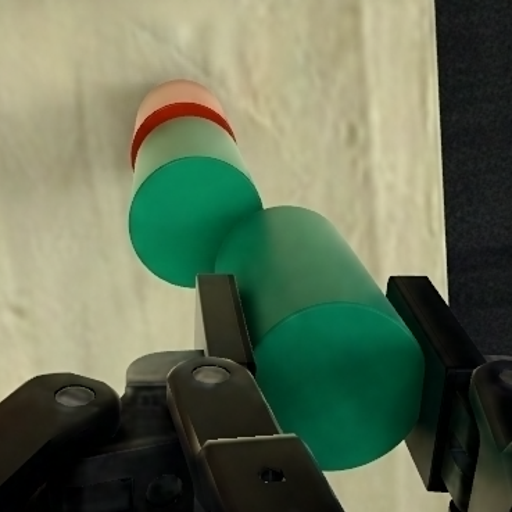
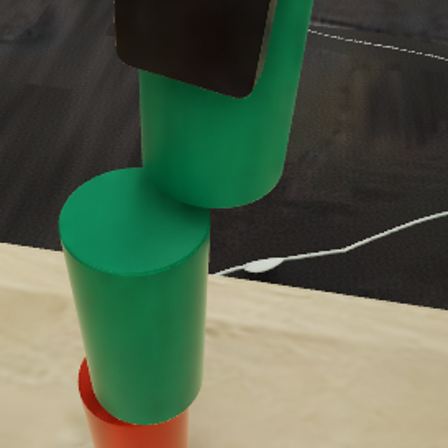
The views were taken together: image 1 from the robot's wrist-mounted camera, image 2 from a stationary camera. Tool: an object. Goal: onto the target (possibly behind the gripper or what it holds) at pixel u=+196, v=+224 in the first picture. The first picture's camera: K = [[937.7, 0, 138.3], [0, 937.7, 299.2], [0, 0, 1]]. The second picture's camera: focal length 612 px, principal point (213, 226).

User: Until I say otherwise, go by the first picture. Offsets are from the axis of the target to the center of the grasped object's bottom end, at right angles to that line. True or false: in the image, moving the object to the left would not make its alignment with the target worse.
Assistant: True
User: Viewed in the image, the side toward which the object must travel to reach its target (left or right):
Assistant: Left
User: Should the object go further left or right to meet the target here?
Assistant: left
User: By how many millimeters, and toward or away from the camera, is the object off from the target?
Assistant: 14.9 mm away from the camera.
